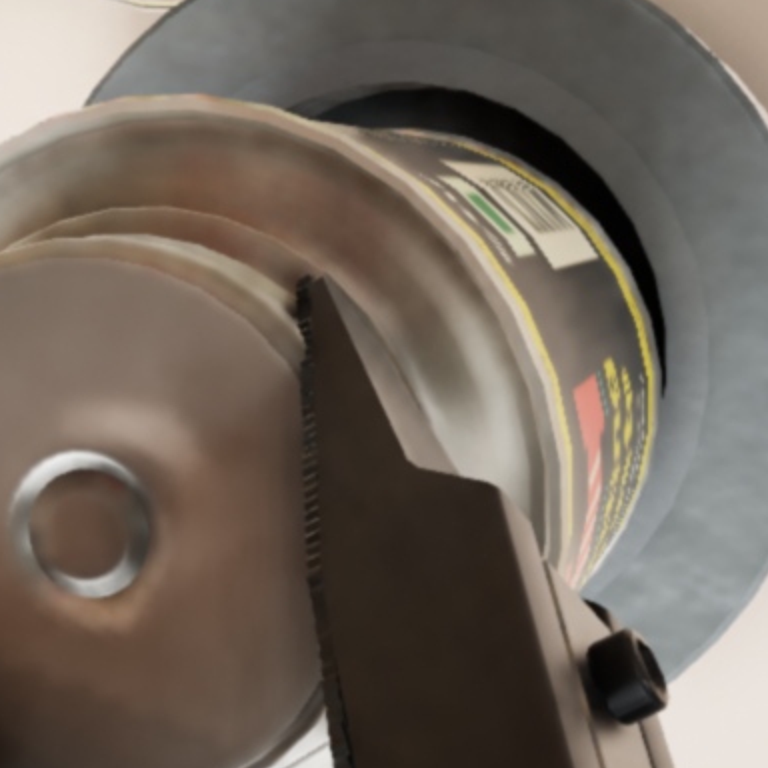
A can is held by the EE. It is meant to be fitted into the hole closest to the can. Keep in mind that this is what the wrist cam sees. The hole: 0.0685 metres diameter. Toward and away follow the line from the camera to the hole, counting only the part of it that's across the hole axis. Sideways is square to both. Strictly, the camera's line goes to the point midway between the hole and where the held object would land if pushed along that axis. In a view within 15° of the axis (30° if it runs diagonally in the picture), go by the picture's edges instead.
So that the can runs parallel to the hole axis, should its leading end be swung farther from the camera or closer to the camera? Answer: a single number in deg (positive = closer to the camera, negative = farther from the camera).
1
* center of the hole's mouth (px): [392, 355]
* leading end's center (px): [395, 394]
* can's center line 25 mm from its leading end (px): [343, 418]
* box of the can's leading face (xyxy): [149, 128, 662, 651]
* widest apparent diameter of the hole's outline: 540 px
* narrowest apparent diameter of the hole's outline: 517 px
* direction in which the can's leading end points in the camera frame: [0.29, -0.11, 0.95]
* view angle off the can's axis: 15°
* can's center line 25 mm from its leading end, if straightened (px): [339, 419]
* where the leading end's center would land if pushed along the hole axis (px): [396, 393]
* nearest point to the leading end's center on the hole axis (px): [390, 355]
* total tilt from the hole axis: 1°
